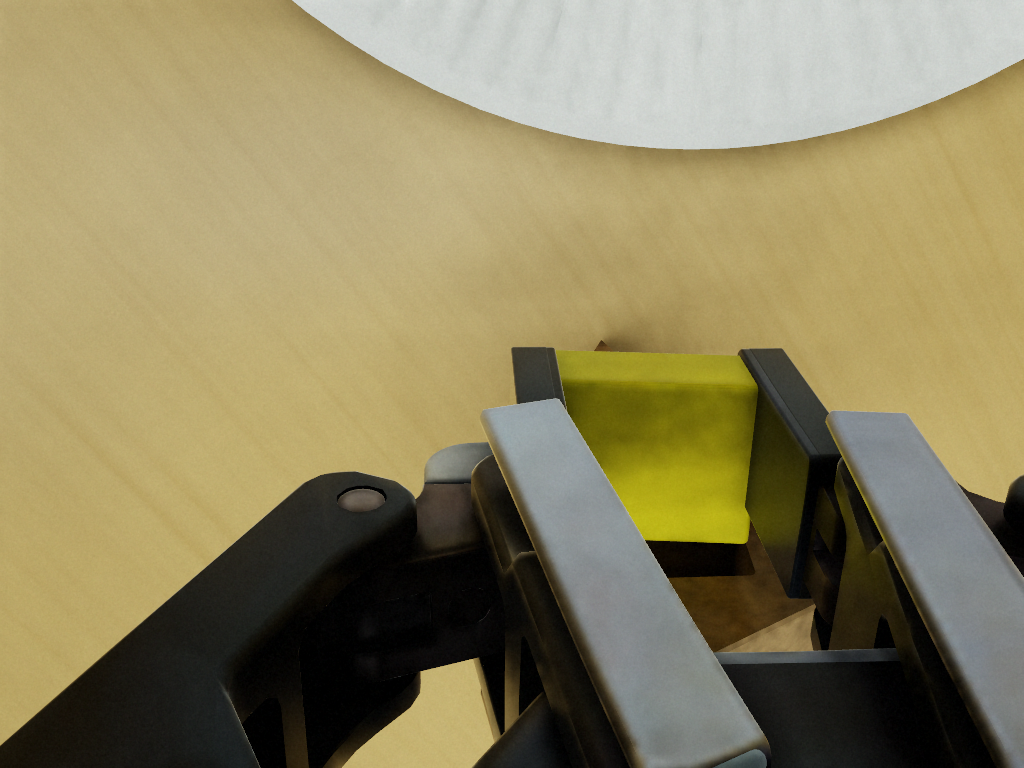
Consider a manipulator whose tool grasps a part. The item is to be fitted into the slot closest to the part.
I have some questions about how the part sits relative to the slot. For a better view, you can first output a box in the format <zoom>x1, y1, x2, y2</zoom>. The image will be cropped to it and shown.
<zoom>440, 340, 800, 700</zoom>
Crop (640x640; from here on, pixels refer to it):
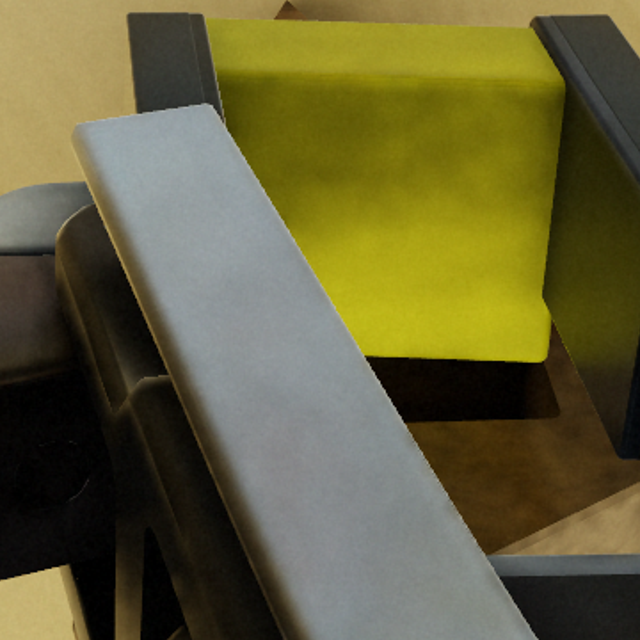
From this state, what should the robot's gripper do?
Swing the part's rear end 4.6° towards the camera, pivoting on its leading end. Turn it 4.0° counterclockwise, as seen from its rear end. Shift the part 1 mm right and 1 mm towards the camera. Then push it straight in.
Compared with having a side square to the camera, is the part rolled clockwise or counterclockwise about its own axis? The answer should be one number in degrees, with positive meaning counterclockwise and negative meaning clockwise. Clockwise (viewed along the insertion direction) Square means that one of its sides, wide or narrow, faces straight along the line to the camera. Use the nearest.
5.7
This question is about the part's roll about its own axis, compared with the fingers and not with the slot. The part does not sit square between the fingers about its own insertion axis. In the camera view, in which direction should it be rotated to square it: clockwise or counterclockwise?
Counterclockwise
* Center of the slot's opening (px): [365, 375]
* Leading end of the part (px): [359, 322]
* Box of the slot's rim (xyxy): [179, 325, 563, 429]
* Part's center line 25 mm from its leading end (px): [378, 69]
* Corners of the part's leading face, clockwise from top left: [184, 280], [528, 293], [548, 366], [181, 353]
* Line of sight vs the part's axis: 58.7°
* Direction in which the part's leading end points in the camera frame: [-0.01, 0.91, 0.41]
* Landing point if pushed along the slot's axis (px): [357, 369]
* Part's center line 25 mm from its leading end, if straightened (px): [371, 79]
